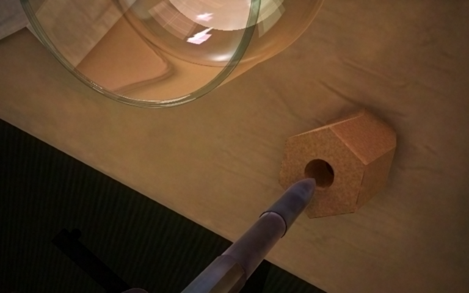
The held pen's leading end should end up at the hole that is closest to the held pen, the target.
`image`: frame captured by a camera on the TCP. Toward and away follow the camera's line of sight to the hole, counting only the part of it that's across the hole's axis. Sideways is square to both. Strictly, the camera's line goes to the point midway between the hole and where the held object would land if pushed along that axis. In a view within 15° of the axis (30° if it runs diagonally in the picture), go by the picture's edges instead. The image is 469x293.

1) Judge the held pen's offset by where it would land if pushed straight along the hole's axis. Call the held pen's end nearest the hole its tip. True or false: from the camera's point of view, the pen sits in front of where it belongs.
False
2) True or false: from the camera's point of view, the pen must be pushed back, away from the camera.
False
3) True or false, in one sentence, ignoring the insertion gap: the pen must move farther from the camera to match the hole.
False, it must not move farther from the camera.
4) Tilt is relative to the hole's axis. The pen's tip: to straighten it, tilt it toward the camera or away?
Toward, by 7°.
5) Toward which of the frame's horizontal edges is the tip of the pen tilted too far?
Toward the top edge
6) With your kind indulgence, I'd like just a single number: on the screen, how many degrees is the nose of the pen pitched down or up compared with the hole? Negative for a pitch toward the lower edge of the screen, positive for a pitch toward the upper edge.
+7°
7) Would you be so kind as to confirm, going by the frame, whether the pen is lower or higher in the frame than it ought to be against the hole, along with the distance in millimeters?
Lower, 0.9 mm
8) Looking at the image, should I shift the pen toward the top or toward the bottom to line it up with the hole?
Shift it toward the top of the image.
